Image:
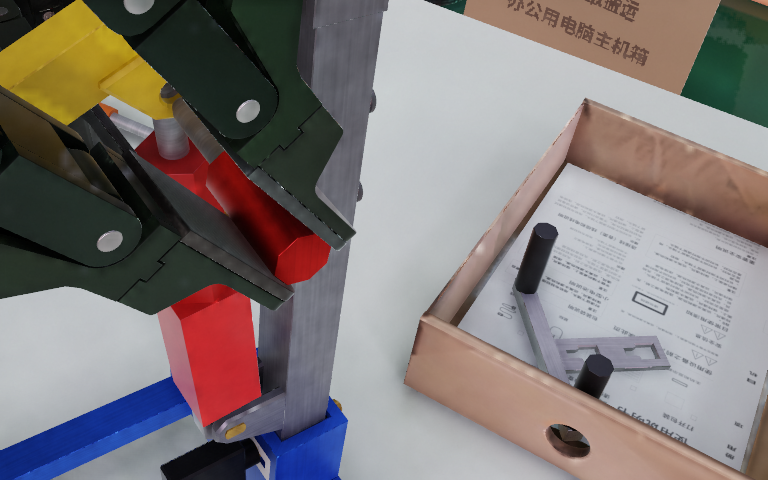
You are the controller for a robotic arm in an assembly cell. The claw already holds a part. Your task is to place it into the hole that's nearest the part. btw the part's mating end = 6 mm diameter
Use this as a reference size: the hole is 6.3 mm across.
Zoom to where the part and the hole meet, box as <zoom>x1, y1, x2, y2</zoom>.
<zoom>110, 50, 260, 200</zoom>
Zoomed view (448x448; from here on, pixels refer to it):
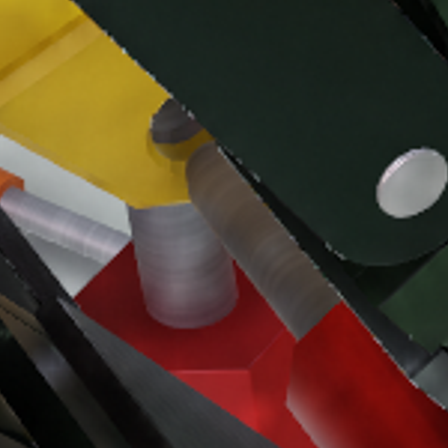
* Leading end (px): [212, 166]
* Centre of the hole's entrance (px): [193, 127]
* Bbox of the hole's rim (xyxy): [153, 90, 232, 163]
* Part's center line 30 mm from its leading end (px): [392, 392]
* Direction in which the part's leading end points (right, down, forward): [-0.55, -0.61, 0.57]
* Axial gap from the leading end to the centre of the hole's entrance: 2.3 mm
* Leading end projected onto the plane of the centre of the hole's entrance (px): [198, 149]
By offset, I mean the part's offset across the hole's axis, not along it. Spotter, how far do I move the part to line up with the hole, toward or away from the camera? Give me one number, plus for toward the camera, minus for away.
+2.0 mm
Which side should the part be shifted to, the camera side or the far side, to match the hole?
The camera side, 2.0 mm.
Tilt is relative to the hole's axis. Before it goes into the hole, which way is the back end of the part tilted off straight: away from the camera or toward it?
The back end is tilted 4° toward the camera.
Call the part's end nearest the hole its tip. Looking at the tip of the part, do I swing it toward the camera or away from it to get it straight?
Toward
